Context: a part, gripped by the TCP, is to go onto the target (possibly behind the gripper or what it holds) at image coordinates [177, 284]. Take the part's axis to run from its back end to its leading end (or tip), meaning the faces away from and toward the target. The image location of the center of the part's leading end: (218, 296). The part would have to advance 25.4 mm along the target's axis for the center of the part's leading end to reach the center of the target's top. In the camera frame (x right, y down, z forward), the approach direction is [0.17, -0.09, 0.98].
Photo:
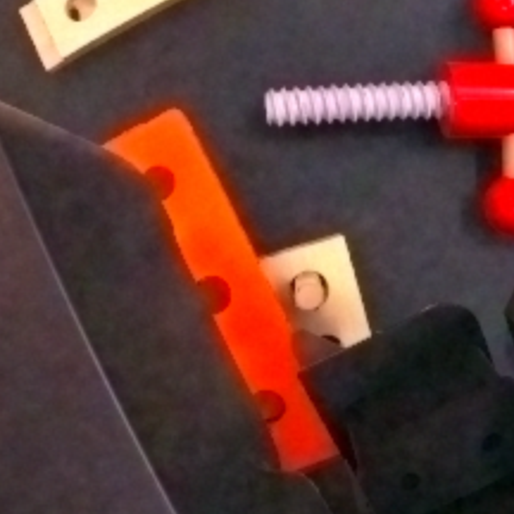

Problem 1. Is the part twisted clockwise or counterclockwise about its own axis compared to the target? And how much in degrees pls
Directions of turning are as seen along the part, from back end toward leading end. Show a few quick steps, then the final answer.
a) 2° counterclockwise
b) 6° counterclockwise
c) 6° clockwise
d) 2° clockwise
Across its leading end, its midline runs from (140, 135) to (298, 464)
Matched to the target, that would run from (147, 131) to (291, 467)
So it's rolled about 2° counterclockwise
=> a
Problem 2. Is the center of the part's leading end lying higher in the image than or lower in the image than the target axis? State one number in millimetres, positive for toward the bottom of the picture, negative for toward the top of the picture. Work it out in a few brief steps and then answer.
Leading end at (218, 296), target at (177, 284)
Gap along the axis ≈ 25.4 mm
Pushed straight on, it lands at (228, 286)
Its miss has a component of 0.4 px toward the bottom of the picture
Scale that way ≈ 2.94 px/mm
Offset = 0.4 / 2.94 = 0.1 mm
=> 0.1
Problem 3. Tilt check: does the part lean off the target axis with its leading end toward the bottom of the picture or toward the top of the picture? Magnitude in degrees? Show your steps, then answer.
Leading end at (218, 296)
10 mm back along its center line: (210, 298)
If it were straight, that would be at (213, 301)
The difference has a component of 3.6 px toward the top of the picture
At about 3.59 px/mm, that's 3.6 / 3.59 = 1.0 mm
Its back end leans asin(1.0 / 10) = 6° that way, so its leading end points toward the bottom of the picture
=> 6° down
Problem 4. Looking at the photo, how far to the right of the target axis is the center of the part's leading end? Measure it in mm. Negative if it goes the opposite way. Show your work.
Leading end at (218, 296), target at (177, 284)
Gap along the axis ≈ 25.4 mm
Pushed straight on, it lands at (228, 286)
Its miss has a component of 51.8 px right
Scale that way ≈ 2.92 px/mm
Offset = 51.8 / 2.92 = 17.7 mm
=> 17.7
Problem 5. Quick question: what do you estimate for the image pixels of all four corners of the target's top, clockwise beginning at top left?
(72, 159), (149, 118), (285, 412), (204, 444)
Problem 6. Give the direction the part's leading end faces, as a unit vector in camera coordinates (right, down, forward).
[0.25, 0.01, 0.97]
